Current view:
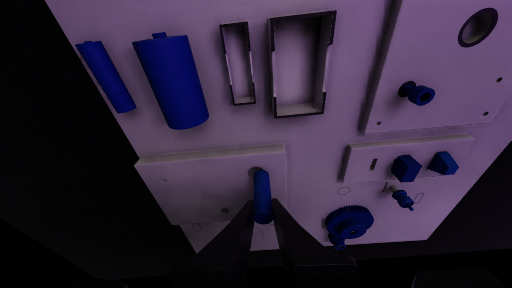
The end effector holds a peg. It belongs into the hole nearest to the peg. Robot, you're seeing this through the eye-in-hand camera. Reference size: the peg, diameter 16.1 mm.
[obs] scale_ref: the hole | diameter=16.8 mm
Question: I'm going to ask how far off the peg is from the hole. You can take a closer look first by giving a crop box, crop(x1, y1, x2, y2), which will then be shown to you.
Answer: crop(230, 130, 330, 230)
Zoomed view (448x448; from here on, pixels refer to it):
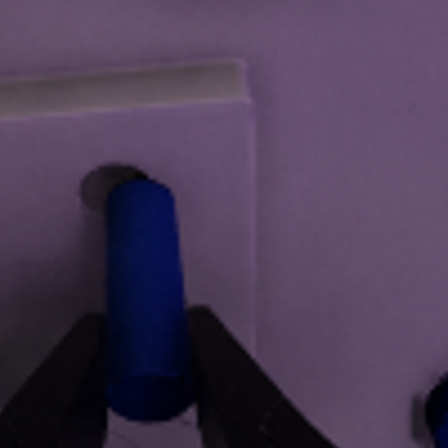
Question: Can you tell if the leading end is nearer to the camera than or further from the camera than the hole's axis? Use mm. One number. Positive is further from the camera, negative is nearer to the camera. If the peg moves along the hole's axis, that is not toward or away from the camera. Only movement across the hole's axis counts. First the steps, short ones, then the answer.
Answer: Leading end at (139, 202), hole at (115, 192)
Gap along the axis ≈ 1.7 mm
Pushed straight in, it lands at (139, 197)
Its miss has a component of 6.4 px further from the camera
Scale that way ≈ 3.19 px/mm
Offset = 6.4 / 3.19 = 2.0 mm
Final answer: 2.0
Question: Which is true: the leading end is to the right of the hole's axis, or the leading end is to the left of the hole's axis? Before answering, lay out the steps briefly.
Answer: Leading end at (139, 202), hole at (115, 192)
Gap along the axis ≈ 1.7 mm
Pushed straight in, it lands at (139, 197)
Its miss has a component of 23.5 px to the right
Scale that way ≈ 4.36 px/mm
Offset = 23.5 / 4.36 = 5.4 mm
Final answer: Right
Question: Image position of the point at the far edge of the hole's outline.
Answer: (117, 218)
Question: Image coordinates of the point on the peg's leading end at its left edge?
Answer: (104, 204)
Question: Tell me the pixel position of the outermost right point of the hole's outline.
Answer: (152, 190)
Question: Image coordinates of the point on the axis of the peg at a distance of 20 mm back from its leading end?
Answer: (143, 271)
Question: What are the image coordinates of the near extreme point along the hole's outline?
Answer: (114, 164)
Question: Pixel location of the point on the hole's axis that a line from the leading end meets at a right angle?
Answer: (116, 197)
